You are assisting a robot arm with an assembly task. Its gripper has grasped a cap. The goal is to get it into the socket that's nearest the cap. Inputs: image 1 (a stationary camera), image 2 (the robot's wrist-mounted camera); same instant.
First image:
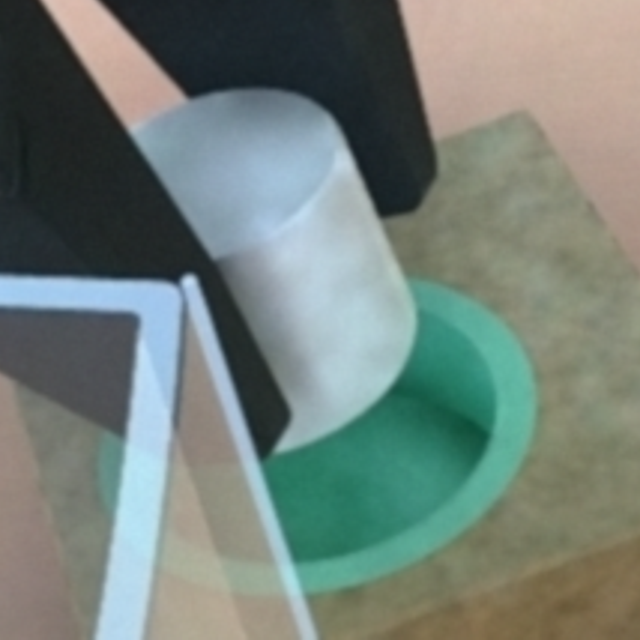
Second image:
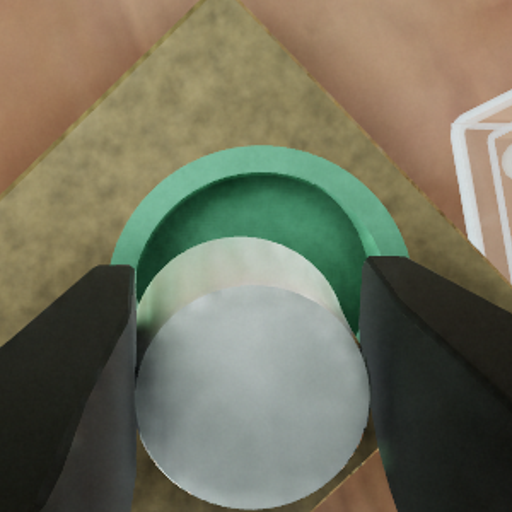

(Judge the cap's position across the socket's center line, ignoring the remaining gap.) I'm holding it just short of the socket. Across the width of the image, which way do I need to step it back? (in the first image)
To the right.
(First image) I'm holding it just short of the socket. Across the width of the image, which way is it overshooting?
To the left.
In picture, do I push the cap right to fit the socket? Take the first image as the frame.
Yes
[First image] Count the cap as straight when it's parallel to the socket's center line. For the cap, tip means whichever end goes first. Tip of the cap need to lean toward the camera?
No
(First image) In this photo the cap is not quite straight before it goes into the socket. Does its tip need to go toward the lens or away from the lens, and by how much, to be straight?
Away from the lens, 3°
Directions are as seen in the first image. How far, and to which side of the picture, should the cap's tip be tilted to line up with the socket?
4° to the left
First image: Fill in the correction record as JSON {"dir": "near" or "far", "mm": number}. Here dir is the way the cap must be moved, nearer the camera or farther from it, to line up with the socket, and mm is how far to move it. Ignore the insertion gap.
{"dir": "near", "mm": 4.5}
